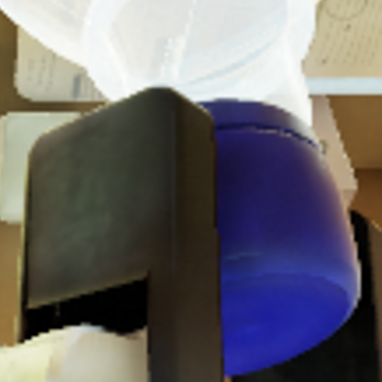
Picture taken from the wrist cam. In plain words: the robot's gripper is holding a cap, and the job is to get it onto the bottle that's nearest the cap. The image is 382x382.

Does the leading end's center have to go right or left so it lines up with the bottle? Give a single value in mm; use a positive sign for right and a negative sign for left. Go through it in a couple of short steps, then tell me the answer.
Leading end at (200, 173), bottle at (226, 130)
Gap along the axis ≈ 5.3 mm
Pushed straight on, it lands at (193, 142)
Its miss has a component of 34.9 px left
Scale that way ≈ 7.85 px/mm
Offset = 34.9 / 7.85 = 4.4 mm
So: 4.4

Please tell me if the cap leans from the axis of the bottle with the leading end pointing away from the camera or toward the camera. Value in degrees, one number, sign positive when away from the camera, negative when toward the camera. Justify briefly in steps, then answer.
Leading end at (200, 173)
20 mm back along its center line: (236, 315)
If it were straight, that would be at (232, 306)
The difference has a component of 10.0 px away from the camera
At about 4.68 px/mm, that's 10.0 / 4.68 = 2.1 mm
Its tail end leans asin(2.1 / 20) = 6° that way, so its leading end points toward the camera
So: -6

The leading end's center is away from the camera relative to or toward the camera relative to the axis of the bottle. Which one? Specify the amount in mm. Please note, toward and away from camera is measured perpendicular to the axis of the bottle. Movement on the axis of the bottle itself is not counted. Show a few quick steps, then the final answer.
Leading end at (200, 173), bottle at (226, 130)
Gap along the axis ≈ 5.3 mm
Pushed straight on, it lands at (193, 142)
Its miss has a component of 3.7 px away from the camera
Scale that way ≈ 5.27 px/mm
Offset = 3.7 / 5.27 = 0.7 mm
So: Away, 0.7 mm

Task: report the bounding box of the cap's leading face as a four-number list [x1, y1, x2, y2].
[79, 93, 318, 239]

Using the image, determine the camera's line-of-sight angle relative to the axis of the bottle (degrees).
48°
